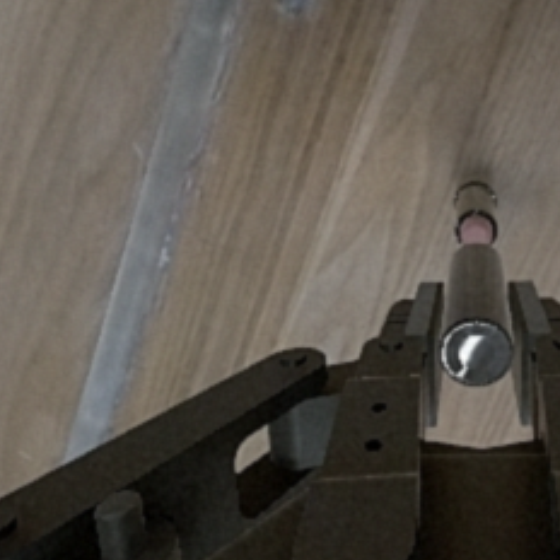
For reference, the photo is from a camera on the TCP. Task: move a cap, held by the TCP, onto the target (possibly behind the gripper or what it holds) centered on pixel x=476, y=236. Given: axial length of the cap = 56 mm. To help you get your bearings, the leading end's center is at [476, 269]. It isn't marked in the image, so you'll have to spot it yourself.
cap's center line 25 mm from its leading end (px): [476, 299]
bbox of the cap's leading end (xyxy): [449, 242, 504, 294]
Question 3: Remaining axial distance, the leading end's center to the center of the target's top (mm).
Can't tell exactly at this size: roughly 7 to 28 mm. A closer look would help.
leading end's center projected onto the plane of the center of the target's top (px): [476, 255]
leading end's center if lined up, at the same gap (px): [476, 249]
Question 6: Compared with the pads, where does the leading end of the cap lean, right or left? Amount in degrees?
1 degree right
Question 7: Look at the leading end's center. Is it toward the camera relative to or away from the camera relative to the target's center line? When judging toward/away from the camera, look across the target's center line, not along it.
away
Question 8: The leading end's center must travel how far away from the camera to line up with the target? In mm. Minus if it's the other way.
-7.1
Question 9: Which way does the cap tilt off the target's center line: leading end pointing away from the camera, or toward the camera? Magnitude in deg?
1 degree away
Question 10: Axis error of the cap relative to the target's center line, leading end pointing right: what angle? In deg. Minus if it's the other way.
+1
